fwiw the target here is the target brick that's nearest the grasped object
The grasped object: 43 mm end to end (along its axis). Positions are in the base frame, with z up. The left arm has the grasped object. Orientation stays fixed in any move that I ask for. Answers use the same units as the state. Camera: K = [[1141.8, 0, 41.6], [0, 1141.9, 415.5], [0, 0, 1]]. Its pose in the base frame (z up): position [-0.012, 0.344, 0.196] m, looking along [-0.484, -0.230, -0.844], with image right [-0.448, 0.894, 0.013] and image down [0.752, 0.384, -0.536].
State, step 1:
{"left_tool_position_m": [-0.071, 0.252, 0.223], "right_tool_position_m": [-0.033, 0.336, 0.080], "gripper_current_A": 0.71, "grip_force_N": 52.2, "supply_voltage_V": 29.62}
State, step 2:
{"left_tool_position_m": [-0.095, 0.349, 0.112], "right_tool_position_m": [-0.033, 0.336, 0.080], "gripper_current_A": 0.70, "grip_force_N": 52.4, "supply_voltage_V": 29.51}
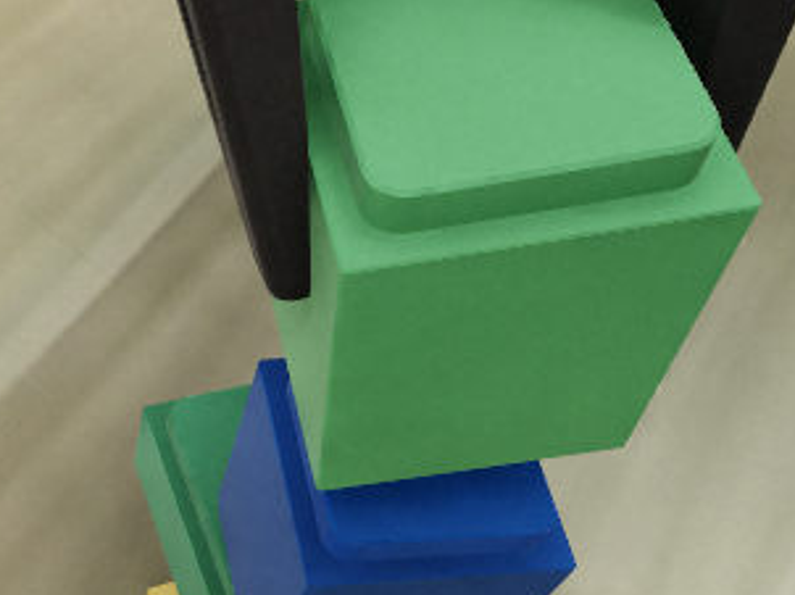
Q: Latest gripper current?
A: 0.70 A
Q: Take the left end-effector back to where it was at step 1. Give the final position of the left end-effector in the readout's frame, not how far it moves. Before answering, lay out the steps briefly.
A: Now at [-0.095, 0.349, 0.112]
Move by [0.024, -0.097, 0.111]
x: -0.095 + 0.024 = -0.071
y: 0.349 - 0.097 = 0.252
z: 0.112 + 0.111 = 0.223
Answer: [-0.071, 0.252, 0.223]
